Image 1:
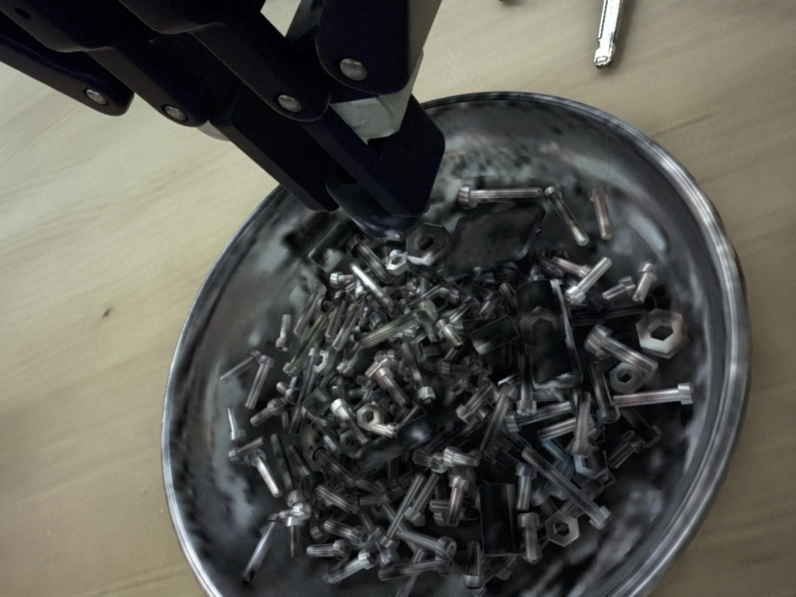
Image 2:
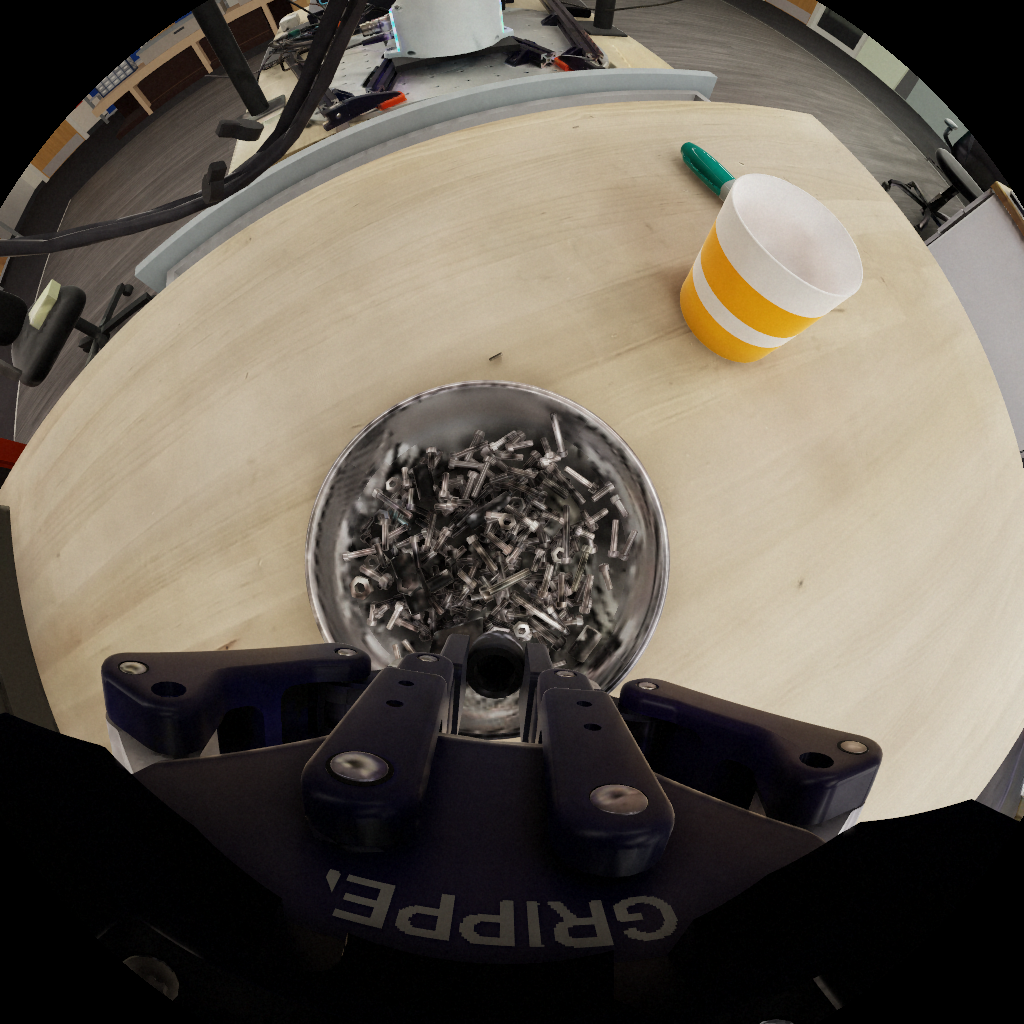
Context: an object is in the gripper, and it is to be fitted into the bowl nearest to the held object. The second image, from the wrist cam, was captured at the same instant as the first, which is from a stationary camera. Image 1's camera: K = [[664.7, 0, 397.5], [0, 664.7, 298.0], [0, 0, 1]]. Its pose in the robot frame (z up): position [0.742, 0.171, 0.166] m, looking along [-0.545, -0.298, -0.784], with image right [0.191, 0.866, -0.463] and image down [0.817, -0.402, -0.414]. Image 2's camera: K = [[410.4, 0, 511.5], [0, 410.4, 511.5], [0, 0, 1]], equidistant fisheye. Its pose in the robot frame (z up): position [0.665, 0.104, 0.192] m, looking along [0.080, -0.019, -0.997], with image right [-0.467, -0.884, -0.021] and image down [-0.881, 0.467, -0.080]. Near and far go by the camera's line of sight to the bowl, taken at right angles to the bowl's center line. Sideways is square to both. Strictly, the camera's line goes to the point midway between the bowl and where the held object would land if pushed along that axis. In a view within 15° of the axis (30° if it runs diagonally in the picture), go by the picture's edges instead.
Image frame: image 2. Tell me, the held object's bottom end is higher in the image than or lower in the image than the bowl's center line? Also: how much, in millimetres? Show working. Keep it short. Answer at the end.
Leading end at x=497, y=656, bowl at x=480, y=563
Gap along the axis ≈ 5.9 mm
Pushed straight in, it lands at x=498, y=652
Its miss has a component of 89.4 px toward the bottom of the picture
Scale that way ≈ 2.66 px/mm
Offset = 89.4 / 2.66 = 33.6 mm
Answer: lower, 33.6 mm

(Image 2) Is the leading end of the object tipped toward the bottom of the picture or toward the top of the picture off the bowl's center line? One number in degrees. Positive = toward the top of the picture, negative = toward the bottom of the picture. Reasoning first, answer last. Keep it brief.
Leading end at x=497, y=656
10 mm back along its center line: x=495, y=666
If it were straight, that would be at x=495, y=664
The difference has a component of 1.8 px toward the bottom of the picture
At about 2.79 px/mm, that's 1.8 / 2.79 = 0.6 mm
Its tail end leans asin(0.6 / 10) = 3° that way, so its leading end points toward the top of the picture
Answer: 3

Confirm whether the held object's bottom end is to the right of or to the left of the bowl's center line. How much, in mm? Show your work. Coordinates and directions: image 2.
Leading end at x=497, y=656, bowl at x=480, y=563
Gap along the axis ≈ 5.9 mm
Pushed straight in, it lands at x=498, y=652
Its miss has a component of 18.0 px right
Scale that way ≈ 2.71 px/mm
Offset = 18.0 / 2.71 = 6.6 mm
Answer: right, 6.6 mm

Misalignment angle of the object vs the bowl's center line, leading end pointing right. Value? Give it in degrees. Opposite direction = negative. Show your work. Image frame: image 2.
Leading end at x=497, y=656
10 mm back along its center line: x=495, y=666
If it were straight, that would be at x=495, y=664
The difference has a component of 0.1 px left
At about 2.98 px/mm, that's 0.1 / 2.98 = 0.0 mm
Its tail end leans asin(0.0 / 10) = 0° that way
Answer: 0
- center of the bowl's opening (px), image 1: x=394, y=340
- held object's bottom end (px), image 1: x=393, y=203
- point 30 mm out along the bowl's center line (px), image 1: x=323, y=284
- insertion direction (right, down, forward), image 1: [0.46, 0.41, 0.78]
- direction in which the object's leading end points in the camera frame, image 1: [0.44, 0.47, 0.76]
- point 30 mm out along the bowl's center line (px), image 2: x=470, y=567
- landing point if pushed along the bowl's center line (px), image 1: x=403, y=215
